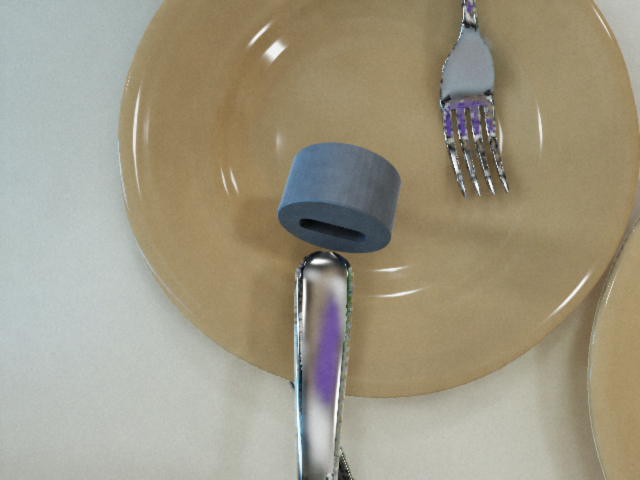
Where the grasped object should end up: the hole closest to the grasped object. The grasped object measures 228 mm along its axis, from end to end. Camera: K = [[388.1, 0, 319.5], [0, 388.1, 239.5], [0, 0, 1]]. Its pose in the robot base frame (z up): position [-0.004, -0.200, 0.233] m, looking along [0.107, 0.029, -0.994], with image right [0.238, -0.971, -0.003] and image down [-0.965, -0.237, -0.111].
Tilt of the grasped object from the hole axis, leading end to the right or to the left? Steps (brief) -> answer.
Leading end at (325, 252)
50 mm back along its center line: (319, 416)
If it were straight, that would be at (286, 412)
The difference has a component of 33.2 px to the right
At about 3.46 px/mm, that's 33.2 / 3.46 = 9.6 mm
Its rear end leans asin(9.6 / 50) = 11° that way, so its leading end points to the left
Answer: left
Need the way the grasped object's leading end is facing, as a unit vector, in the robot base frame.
[0.96, 0.19, -0.20]
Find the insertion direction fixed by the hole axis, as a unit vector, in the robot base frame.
[0.97, 0.00, -0.26]
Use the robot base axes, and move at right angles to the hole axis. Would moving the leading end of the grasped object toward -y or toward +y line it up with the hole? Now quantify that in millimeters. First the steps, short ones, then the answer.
Move to the right ≈ 0.5 mm, along [0.00, -1.00, -0.01]
Move away from the viewer ≈ -6.0 mm, along [-0.26, 0.01, -0.97]
y: 0.5 × -1.0 + -6.0 × 0.01 = -0.6 mm
Answer: -y, 0.6 mm
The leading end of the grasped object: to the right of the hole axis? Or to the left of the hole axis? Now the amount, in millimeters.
left, 0.5 mm
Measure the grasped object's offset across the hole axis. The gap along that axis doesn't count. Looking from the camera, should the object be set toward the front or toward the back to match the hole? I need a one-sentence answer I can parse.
It should be set toward the front.
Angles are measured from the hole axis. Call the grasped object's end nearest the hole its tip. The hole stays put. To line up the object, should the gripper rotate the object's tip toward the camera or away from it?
Rotate the tip 3° away from the camera.
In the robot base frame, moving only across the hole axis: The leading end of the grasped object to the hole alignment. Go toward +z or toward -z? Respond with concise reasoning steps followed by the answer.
Move to the right ≈ 0.5 mm, along [0.00, -1.00, -0.01]
Move away from the viewer ≈ -6.0 mm, along [-0.26, 0.01, -0.97]
z: 0.5 × -0.01 + -6.0 × -0.97 = 5.8 mm
Answer: +z
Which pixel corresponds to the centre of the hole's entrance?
(332, 230)
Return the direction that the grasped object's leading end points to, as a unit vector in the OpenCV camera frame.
[0.04, -0.95, 0.31]
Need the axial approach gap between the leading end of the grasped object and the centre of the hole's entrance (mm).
6.0 mm
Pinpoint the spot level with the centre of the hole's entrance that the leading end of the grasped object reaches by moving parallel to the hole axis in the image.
(329, 236)
